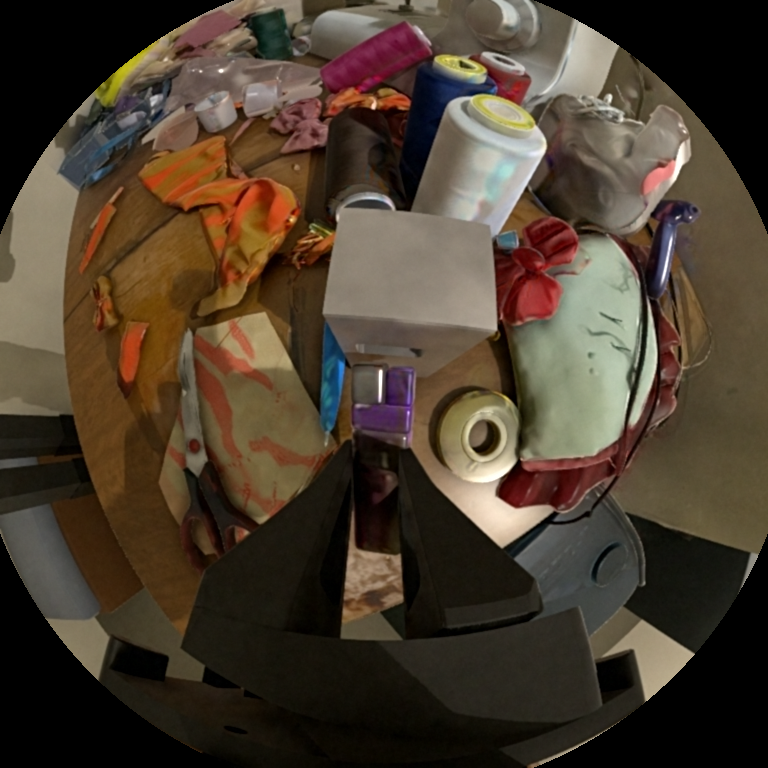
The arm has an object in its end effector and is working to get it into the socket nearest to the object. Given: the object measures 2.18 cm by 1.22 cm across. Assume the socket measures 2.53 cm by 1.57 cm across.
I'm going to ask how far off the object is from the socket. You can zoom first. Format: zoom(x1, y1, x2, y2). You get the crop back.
zoom(230, 300, 570, 640)
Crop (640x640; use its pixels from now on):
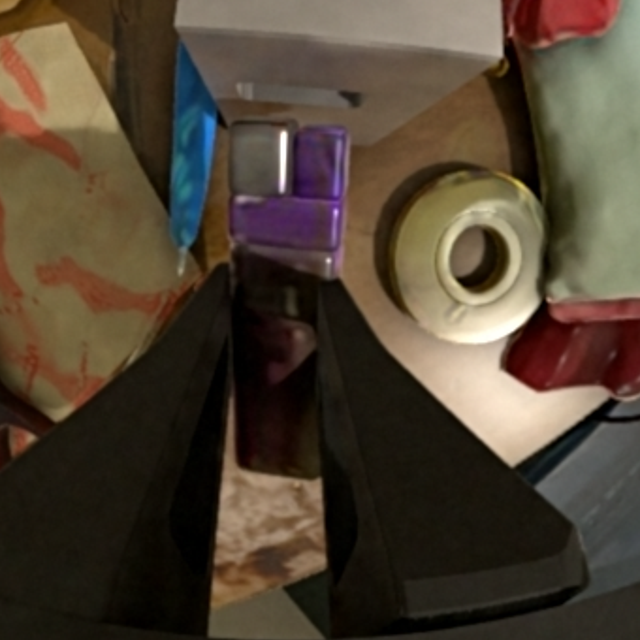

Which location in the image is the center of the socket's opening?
[301, 96]

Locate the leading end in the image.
[289, 119]

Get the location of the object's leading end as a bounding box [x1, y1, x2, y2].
[228, 115, 346, 124]

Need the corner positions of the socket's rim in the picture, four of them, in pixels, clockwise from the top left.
[235, 82], [371, 93], [358, 108], [240, 99]

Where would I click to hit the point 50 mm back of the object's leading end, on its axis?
[283, 355]

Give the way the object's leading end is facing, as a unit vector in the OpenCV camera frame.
[0.03, -0.99, -0.17]

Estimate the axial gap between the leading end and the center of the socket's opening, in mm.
5.8 mm

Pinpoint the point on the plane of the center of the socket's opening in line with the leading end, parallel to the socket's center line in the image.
[291, 89]

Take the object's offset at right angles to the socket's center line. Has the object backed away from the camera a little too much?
No

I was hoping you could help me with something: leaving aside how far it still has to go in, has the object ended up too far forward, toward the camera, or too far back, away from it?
forward

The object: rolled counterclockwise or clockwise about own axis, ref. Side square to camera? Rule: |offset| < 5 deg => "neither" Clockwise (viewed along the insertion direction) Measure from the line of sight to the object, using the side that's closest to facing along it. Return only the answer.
Counterclockwise

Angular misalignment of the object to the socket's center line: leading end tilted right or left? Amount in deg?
Left, 3 deg

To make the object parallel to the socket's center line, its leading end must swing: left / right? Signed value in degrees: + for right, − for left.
3

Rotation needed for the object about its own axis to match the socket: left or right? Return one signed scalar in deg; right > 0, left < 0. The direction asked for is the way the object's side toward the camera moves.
12

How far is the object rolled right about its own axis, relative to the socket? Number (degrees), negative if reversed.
-12

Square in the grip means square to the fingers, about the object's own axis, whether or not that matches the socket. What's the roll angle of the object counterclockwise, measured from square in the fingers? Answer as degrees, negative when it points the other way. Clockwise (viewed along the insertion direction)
11

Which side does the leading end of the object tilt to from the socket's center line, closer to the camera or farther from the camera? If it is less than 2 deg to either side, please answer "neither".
Closer
